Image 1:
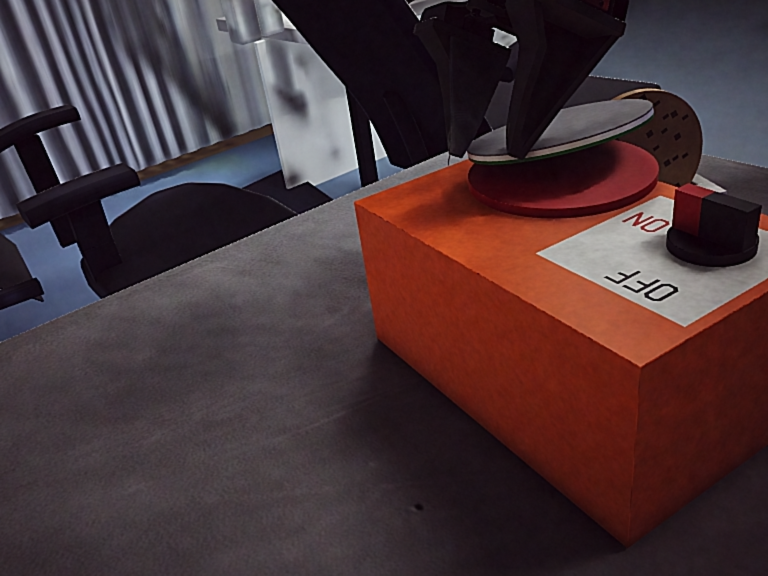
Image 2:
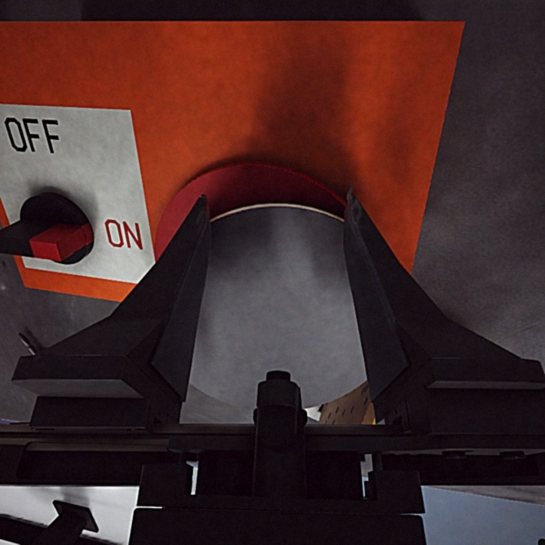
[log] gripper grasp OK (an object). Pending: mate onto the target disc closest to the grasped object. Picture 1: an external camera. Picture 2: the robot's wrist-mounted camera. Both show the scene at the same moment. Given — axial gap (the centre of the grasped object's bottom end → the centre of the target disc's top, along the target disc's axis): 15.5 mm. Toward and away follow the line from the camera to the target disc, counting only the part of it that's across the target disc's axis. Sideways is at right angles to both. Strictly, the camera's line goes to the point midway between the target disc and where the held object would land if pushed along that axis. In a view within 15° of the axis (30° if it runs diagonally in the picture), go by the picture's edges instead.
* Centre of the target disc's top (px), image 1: [560, 168]
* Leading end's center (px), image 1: [557, 135]
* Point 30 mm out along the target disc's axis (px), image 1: [560, 120]
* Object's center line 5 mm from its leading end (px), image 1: [556, 127]
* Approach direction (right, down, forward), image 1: [0.13, 0.85, 0.51]
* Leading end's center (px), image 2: [276, 317]
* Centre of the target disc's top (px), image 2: [259, 279]
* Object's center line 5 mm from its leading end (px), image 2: [276, 323]
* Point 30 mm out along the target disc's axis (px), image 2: [241, 314]
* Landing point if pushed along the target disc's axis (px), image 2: [283, 299]
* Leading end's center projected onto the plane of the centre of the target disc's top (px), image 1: [557, 158]
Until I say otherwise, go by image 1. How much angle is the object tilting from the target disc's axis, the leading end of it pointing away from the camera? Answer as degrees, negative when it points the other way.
-9
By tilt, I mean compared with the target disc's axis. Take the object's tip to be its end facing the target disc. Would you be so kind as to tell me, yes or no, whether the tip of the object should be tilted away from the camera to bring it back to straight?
Yes
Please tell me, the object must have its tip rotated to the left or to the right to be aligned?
To the left.
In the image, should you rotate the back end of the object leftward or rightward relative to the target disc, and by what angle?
Rightward, 10°
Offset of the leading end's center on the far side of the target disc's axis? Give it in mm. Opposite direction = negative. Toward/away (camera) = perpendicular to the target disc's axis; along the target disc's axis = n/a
15.7
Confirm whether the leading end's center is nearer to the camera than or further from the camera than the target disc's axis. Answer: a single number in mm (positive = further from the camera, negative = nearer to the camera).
15.7
